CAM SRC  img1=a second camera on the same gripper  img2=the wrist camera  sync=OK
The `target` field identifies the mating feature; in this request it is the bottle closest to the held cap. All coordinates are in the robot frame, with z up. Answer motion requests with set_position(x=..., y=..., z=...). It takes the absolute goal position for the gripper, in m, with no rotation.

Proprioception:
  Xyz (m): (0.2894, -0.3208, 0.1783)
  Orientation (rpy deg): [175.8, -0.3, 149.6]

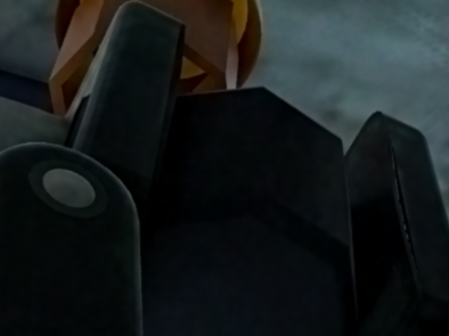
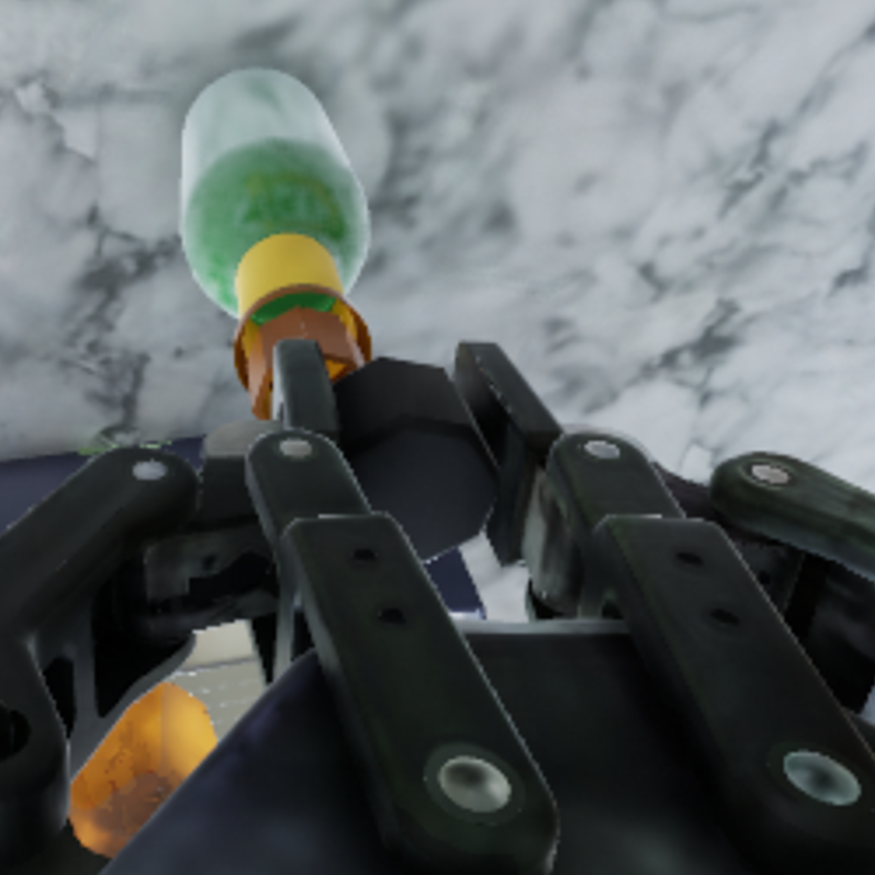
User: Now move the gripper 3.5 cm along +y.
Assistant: set_position(x=0.2894, y=-0.2858, z=0.1783)

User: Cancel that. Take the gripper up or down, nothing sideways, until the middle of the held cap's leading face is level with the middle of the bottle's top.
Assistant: set_position(x=0.2894, y=-0.3208, z=0.1661)

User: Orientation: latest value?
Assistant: [175.8, -0.3, 149.6]
